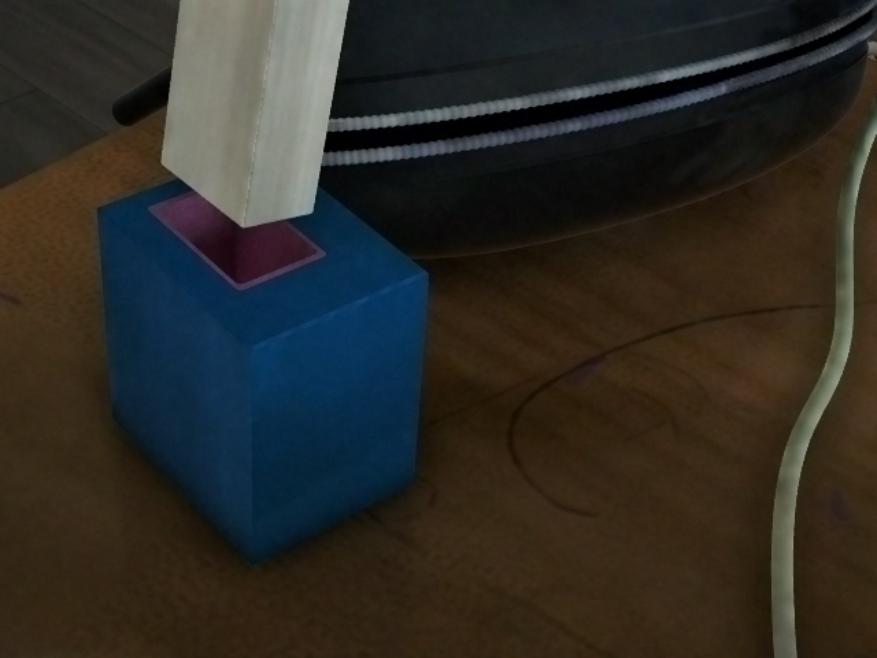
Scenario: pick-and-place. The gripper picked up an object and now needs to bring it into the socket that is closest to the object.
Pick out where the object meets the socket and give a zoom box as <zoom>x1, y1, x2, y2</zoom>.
<zoom>0, 30, 410, 440</zoom>
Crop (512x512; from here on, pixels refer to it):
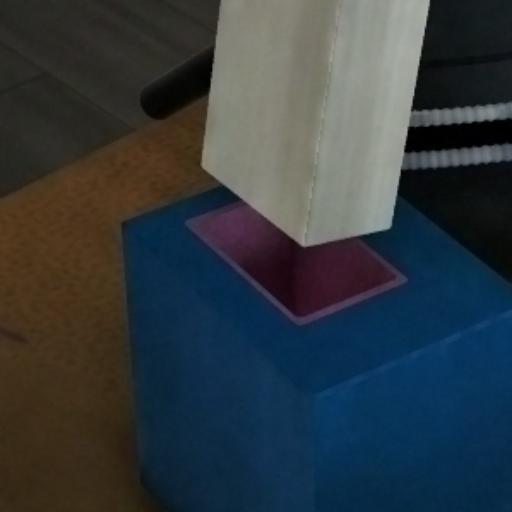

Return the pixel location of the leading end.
(294, 198)

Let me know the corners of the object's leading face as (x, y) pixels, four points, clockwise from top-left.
(198, 167), (287, 151), (392, 230), (302, 249)

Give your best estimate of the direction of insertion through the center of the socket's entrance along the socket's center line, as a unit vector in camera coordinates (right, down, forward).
[-0.06, 0.78, 0.62]

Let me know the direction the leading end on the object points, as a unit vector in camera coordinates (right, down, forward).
[-0.19, 0.85, 0.50]

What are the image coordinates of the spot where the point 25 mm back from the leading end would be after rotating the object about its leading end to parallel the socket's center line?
(292, 35)

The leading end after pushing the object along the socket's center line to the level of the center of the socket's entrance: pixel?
(295, 250)

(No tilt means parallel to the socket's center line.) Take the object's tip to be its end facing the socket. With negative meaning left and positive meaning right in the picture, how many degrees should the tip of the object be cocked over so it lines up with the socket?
8.1°

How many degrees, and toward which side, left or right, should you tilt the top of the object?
8.1 degrees, left

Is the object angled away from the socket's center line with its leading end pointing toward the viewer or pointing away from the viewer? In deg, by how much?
toward, 7.3°
